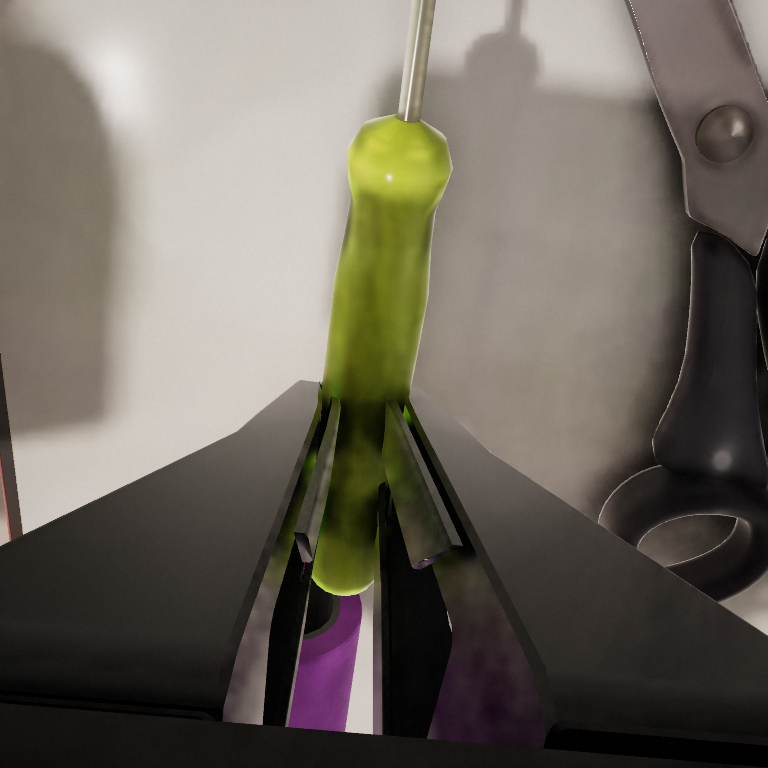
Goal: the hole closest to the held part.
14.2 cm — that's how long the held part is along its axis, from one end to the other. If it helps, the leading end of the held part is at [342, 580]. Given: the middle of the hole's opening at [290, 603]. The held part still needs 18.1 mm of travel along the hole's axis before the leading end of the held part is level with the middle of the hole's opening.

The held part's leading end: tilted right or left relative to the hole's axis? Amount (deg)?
Right, 0.1°
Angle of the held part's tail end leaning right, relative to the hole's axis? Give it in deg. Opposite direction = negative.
-0.1
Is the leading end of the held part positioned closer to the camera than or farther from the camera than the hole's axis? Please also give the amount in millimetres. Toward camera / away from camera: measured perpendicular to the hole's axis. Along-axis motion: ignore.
Closer, 12 mm
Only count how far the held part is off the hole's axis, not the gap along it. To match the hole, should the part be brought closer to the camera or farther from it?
Farther
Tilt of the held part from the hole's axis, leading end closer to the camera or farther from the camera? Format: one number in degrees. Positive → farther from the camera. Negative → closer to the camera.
0.4
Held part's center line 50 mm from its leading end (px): [375, 306]
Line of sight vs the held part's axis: 46.2°
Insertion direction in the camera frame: [-0.12, 0.87, 0.48]
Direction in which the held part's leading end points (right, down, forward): [-0.12, 0.87, 0.48]
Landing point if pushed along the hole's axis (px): [332, 656]
